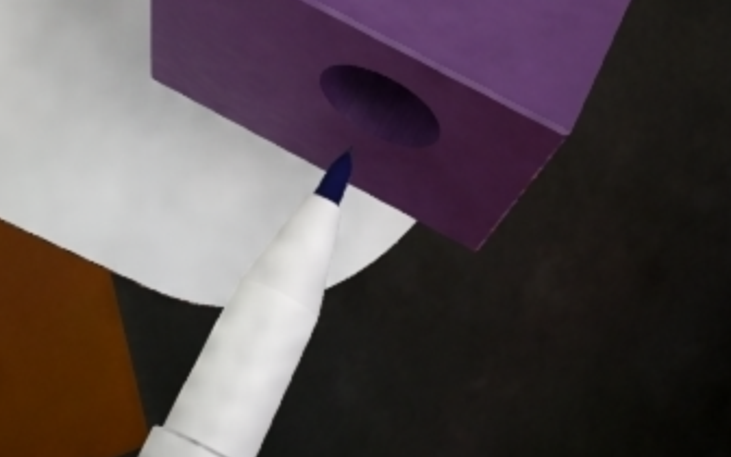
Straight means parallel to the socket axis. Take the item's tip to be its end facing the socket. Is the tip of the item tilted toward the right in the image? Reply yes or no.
no
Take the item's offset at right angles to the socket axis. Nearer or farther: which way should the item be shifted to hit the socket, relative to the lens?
Farther
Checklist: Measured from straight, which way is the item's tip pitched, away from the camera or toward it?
The tip is pitched 5° toward the camera.
